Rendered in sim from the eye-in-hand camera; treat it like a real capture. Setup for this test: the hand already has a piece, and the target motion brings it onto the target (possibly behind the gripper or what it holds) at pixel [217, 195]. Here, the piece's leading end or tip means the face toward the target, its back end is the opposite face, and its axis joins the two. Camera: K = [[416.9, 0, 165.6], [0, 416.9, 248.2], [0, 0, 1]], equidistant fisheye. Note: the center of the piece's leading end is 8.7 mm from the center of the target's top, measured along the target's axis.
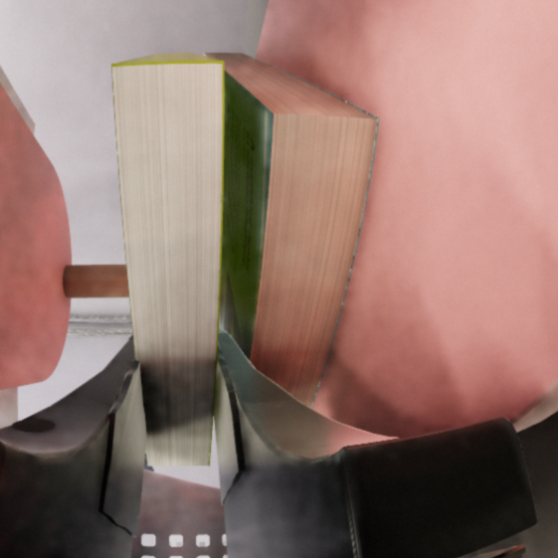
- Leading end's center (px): [200, 195]
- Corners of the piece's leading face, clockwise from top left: [191, 52], [224, 60], [209, 466], [193, 231]
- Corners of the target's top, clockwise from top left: [202, 51], [269, 111], [232, 454], [202, 218]
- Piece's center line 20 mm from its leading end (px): [157, 195]
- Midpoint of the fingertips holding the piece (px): [178, 323]
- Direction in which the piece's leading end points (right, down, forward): [1.00, -0.02, -0.04]
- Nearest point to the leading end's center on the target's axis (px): [199, 195]
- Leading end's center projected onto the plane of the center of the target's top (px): [219, 194]
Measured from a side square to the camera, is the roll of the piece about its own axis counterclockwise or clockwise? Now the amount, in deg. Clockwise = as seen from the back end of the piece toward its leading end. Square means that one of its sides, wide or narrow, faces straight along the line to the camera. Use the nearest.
Clockwise, 20°
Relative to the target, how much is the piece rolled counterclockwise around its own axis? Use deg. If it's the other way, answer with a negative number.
+3
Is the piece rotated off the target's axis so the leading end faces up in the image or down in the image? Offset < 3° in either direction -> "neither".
neither
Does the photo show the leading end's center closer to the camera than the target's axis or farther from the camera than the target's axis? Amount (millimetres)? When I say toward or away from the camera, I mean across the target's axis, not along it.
Unclear from this view: somewhere between 14 mm closer and 7 mm farther. A closer look or another angle would help.
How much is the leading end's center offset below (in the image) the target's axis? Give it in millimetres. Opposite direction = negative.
0
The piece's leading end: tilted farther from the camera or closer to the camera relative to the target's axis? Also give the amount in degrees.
Closer, 1°
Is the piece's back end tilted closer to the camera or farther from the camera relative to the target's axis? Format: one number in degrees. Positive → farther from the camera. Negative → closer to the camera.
+1
